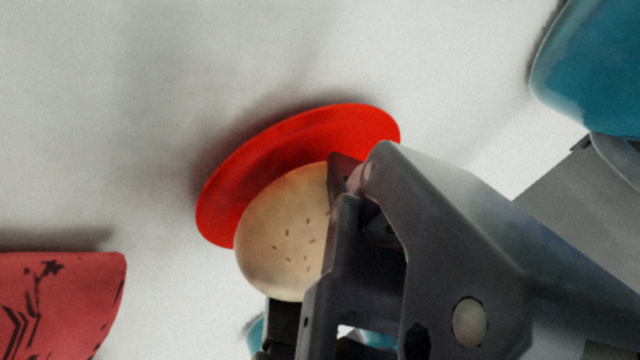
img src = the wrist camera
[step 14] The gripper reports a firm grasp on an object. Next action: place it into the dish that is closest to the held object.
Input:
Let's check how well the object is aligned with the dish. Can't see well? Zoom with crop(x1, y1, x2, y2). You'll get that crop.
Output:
crop(110, 0, 430, 320)
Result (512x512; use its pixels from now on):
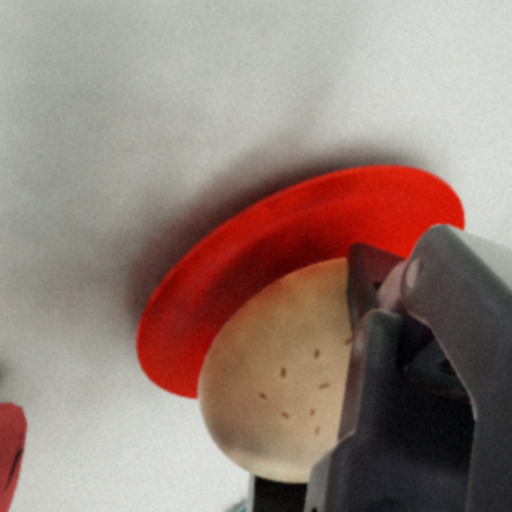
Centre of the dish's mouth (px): (309,305)
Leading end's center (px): (322,358)
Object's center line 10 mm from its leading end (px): (336,384)
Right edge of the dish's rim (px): (440,234)
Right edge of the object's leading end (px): (428,299)
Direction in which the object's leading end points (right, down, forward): [-0.37, -0.57, 0.73]
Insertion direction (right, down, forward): [-0.45, -0.75, 0.48]
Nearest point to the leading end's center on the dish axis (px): (335,351)
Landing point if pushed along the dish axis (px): (297,311)

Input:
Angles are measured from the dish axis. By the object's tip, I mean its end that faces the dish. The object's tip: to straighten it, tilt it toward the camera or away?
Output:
Toward, by 18.4°.

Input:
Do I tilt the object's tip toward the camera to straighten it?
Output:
Yes.

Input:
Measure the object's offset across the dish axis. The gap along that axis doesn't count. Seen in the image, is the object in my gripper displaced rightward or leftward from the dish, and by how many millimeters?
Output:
Leftward, 4.0 mm

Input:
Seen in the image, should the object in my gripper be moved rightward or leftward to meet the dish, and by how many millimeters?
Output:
Rightward, 4.0 mm
